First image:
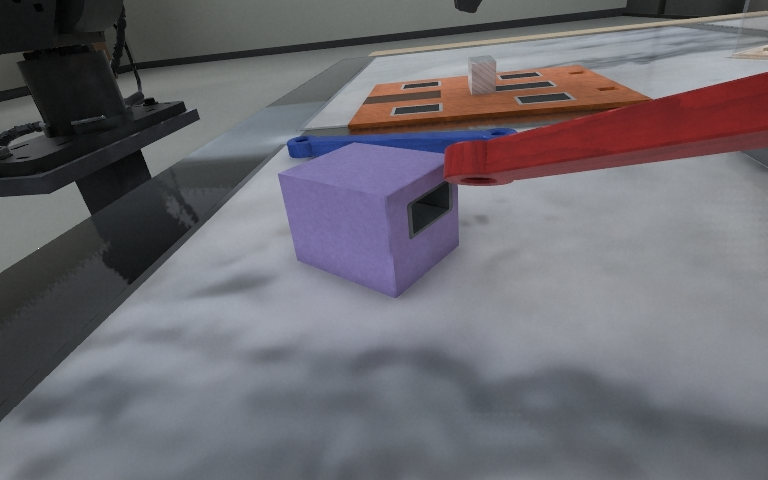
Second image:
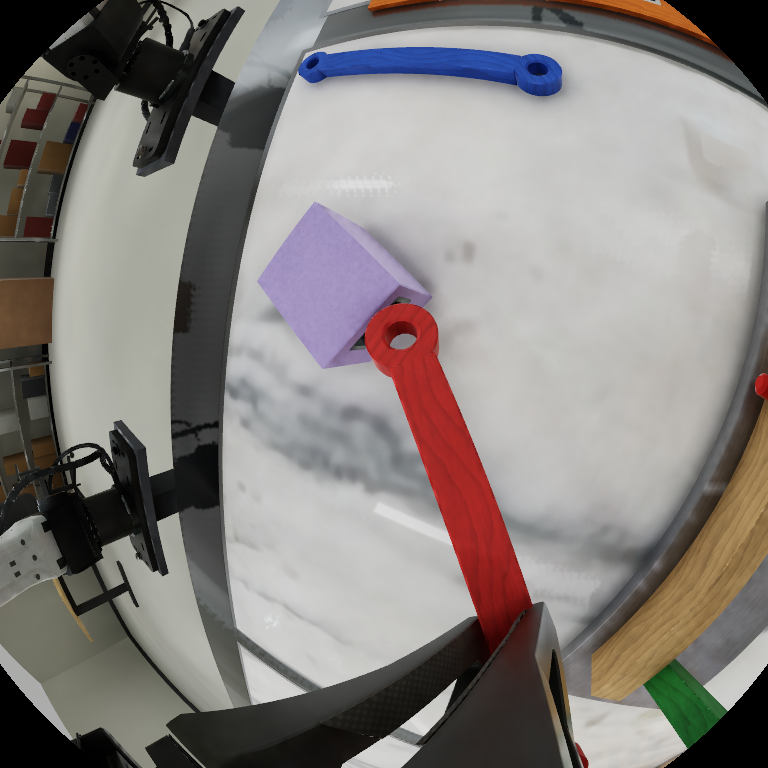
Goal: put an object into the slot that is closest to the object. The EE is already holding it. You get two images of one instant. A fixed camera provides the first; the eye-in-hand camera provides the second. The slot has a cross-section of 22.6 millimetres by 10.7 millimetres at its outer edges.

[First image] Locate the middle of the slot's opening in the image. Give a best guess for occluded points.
(431, 207)
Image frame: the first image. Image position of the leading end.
(455, 169)
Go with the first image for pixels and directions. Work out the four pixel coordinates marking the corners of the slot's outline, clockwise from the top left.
(411, 204), (448, 181), (449, 209), (413, 234)
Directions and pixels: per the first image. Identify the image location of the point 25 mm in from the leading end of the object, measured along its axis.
(515, 158)
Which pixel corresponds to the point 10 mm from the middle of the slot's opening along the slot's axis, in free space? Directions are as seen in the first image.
(457, 212)
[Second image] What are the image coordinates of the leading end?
(391, 313)
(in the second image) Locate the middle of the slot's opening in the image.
(380, 324)
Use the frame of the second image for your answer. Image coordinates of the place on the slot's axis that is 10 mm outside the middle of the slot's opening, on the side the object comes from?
(397, 344)
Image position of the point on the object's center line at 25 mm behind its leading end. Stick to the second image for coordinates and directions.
(419, 380)
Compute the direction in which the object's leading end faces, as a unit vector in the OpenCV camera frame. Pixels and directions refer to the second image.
[-0.31, -0.87, 0.38]
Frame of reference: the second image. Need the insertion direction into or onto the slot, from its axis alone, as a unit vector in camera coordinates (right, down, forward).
[-0.63, -0.76, 0.19]
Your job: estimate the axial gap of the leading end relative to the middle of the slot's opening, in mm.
4 mm
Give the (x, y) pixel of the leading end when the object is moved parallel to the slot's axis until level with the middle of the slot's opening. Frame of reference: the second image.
(383, 304)
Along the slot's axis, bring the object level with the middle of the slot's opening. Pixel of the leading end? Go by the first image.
(444, 167)
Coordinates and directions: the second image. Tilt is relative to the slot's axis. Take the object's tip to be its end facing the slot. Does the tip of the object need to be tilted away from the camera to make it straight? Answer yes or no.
no
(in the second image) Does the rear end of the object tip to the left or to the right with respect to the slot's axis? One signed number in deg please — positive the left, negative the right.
16
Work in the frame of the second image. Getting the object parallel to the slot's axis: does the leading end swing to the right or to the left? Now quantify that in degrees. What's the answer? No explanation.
left, 16°
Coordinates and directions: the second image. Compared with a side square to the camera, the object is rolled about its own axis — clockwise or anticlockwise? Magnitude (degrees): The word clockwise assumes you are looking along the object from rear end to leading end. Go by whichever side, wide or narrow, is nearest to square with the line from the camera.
clockwise, 3°
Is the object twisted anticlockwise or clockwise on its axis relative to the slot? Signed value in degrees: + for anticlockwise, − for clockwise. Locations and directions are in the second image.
-27
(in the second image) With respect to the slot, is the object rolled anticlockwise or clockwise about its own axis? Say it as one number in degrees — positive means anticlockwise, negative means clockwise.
-27
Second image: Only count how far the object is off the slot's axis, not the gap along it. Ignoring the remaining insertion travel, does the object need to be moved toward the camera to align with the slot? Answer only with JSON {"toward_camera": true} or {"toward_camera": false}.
{"toward_camera": false}
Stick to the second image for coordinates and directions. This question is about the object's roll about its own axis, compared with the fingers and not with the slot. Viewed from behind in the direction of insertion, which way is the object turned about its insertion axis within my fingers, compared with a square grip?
Clockwise
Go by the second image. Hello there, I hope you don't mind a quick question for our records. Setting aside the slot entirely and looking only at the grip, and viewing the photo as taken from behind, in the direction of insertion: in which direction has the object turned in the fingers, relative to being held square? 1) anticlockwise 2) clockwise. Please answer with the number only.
2
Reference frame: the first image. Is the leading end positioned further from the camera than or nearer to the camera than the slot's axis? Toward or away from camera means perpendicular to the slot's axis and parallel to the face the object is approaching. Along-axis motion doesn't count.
further
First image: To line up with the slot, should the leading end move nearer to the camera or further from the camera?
nearer
